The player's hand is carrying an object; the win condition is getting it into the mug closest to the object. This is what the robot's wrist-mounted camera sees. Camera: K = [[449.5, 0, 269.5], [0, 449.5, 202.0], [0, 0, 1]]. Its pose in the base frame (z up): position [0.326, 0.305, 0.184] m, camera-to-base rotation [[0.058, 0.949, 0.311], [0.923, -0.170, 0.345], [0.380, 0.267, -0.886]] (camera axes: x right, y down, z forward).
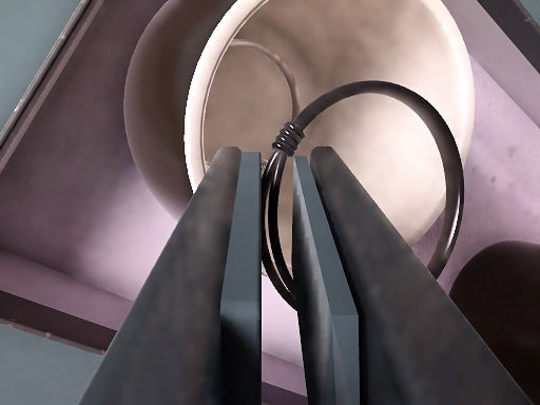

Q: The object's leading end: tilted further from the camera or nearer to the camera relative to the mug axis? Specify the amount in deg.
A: 2° nearer
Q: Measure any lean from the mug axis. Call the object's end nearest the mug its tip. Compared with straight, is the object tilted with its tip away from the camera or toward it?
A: It's tilted with its tip toward the camera.
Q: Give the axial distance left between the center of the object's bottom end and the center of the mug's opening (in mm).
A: 15.7
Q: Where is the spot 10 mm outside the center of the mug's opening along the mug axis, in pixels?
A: [376, 142]
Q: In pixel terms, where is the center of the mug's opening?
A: [349, 135]
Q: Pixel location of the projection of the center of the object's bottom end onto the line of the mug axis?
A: [395, 147]
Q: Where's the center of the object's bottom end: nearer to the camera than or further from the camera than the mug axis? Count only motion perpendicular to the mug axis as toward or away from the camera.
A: Nearer
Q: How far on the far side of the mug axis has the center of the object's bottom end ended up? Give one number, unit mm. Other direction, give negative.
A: -1.8
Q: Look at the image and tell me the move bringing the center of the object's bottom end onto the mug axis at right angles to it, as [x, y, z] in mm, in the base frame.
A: [-10.8, 7.2, 0.0]
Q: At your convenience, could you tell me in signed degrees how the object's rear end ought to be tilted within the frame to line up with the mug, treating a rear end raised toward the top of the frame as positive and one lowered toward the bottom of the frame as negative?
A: -9°
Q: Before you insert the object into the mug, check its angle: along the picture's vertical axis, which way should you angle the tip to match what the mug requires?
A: Up
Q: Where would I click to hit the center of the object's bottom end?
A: [361, 209]
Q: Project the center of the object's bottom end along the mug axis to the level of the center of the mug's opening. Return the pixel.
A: [321, 189]
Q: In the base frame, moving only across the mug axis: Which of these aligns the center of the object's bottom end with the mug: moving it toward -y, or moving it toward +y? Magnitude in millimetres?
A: 7.2 mm +y
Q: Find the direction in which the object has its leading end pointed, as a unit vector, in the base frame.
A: [0.13, -0.11, -0.99]
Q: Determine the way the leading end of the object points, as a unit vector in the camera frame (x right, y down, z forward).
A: [-0.46, -0.12, 0.88]
